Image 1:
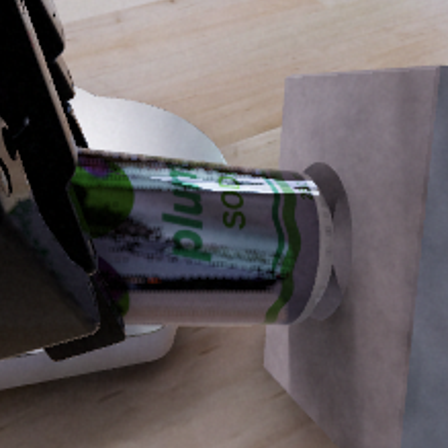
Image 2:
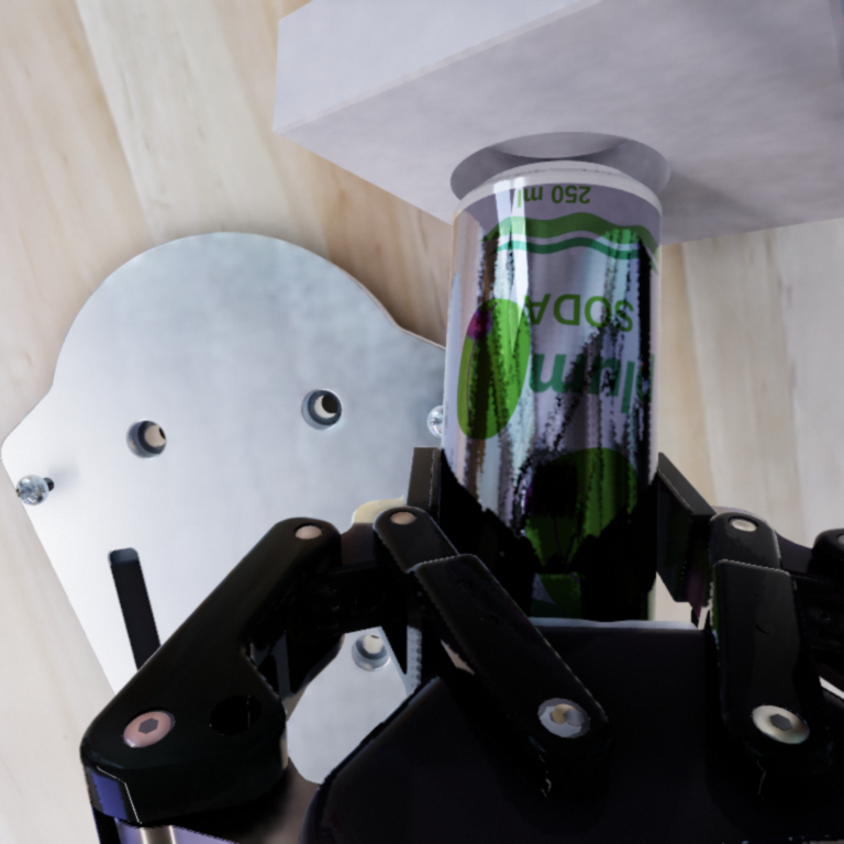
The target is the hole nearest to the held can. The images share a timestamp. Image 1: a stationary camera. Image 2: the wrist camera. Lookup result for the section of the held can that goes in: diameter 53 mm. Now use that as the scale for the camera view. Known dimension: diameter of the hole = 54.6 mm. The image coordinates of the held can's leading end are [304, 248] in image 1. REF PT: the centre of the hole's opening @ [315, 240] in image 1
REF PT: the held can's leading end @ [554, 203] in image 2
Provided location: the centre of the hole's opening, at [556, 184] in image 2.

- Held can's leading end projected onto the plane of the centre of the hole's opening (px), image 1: [312, 248]
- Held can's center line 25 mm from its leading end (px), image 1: [237, 244]
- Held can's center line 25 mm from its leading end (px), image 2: [551, 295]
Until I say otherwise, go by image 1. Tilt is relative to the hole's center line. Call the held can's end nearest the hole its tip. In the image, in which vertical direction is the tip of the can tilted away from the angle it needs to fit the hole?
Down
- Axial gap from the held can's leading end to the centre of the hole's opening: 3 mm
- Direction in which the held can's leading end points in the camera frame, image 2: [0.05, -0.99, 0.10]
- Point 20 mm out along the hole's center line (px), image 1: [262, 240]
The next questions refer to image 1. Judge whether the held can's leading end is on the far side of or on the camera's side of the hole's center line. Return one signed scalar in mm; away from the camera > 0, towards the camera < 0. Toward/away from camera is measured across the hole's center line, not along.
3
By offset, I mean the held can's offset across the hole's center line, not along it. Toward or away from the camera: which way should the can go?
Toward the camera
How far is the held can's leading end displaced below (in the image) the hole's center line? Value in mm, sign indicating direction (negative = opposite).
3
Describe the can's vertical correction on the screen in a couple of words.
Move it up
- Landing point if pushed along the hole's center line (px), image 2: [554, 190]
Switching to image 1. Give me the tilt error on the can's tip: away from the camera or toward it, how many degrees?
Away from the camera, 3°
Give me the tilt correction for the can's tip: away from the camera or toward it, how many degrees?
Toward the camera, 3°
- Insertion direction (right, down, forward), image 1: [0.91, 0.02, 0.40]
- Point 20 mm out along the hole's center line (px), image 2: [553, 261]
